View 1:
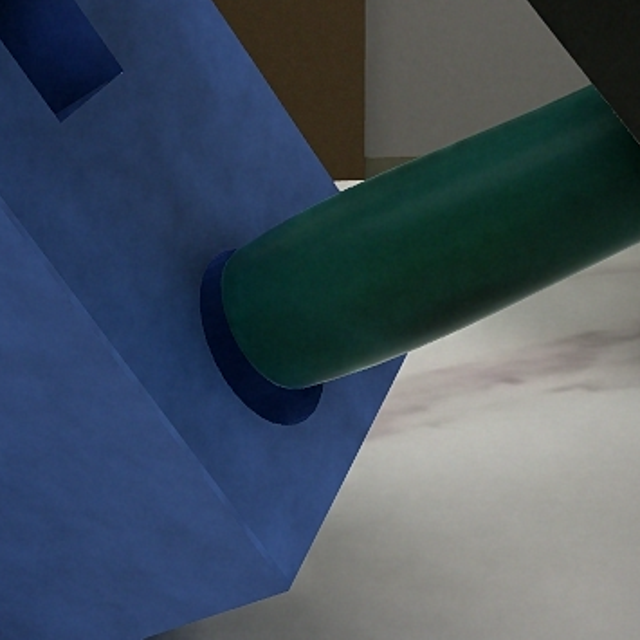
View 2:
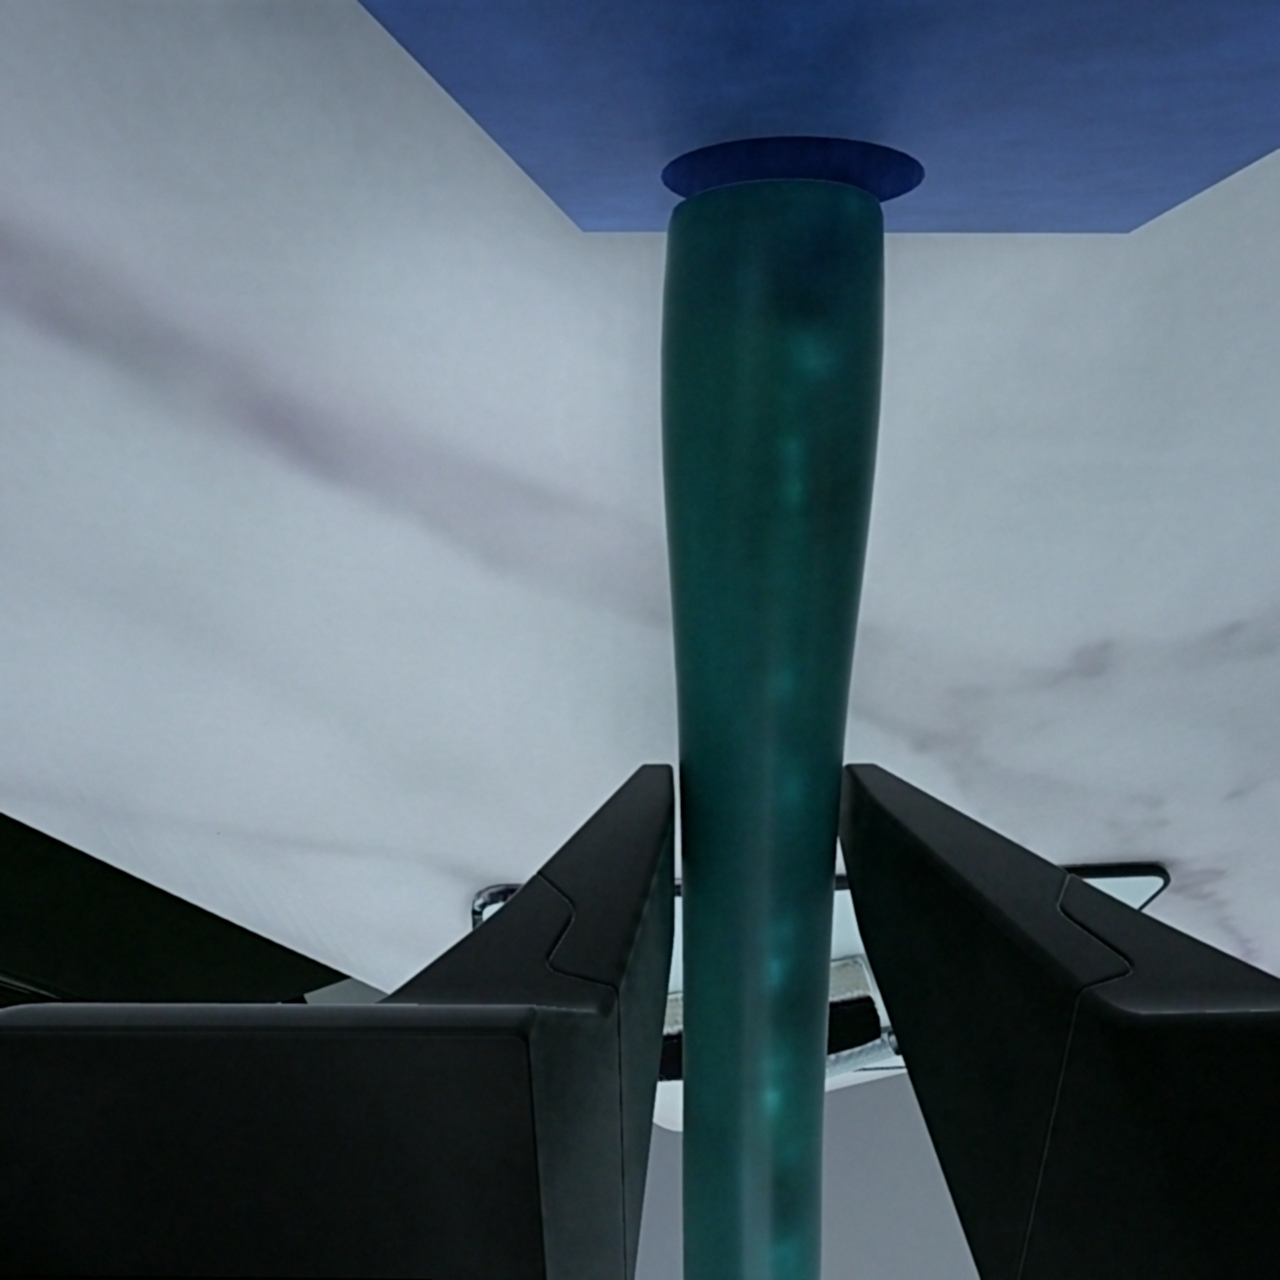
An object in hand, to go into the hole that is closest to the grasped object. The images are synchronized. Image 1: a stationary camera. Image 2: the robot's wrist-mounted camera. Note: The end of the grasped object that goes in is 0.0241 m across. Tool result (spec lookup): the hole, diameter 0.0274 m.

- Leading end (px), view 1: [265, 320]
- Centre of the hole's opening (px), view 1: [264, 335]
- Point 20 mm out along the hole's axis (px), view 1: [373, 286]
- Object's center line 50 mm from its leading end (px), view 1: [571, 174]
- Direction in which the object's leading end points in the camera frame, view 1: [-0.79, 0.39, 0.47]
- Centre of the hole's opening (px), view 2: [790, 180]
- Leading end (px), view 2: [773, 203]
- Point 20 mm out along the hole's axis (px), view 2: [775, 377]
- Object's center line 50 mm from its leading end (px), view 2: [764, 663]
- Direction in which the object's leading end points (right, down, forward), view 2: [-0.02, -0.97, -0.25]
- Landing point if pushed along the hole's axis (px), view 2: [775, 173]
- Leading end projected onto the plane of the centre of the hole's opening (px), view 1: [251, 327]

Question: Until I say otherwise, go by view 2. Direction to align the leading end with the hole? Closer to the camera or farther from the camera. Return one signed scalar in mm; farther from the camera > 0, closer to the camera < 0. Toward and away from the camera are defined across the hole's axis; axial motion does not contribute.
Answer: 2.5

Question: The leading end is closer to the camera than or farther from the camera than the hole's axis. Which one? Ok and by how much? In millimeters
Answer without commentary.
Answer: Closer, 2.5 mm

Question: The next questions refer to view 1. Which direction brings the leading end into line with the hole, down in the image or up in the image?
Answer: Down
